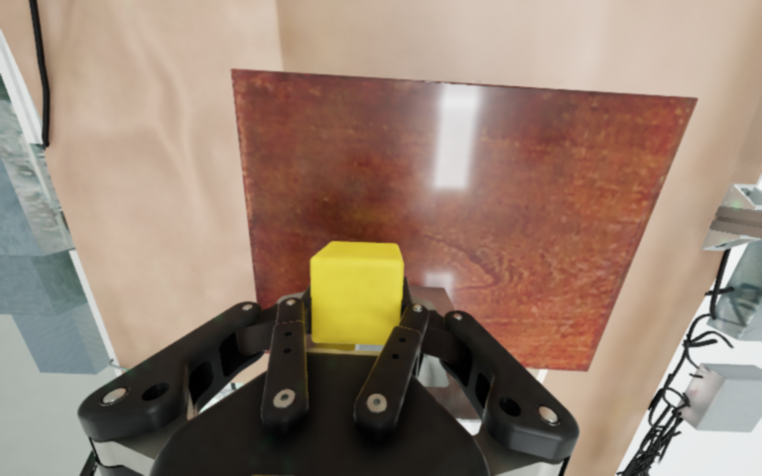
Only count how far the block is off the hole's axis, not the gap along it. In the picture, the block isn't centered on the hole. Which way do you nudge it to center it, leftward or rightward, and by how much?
Rightward, 24.8 mm
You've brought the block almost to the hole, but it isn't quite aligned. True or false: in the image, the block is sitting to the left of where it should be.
True
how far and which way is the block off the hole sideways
24.8 mm left
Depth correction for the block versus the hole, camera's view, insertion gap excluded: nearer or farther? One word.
nearer
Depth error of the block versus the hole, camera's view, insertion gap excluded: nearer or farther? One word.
farther
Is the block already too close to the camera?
No
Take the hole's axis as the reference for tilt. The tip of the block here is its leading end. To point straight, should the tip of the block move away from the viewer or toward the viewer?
away
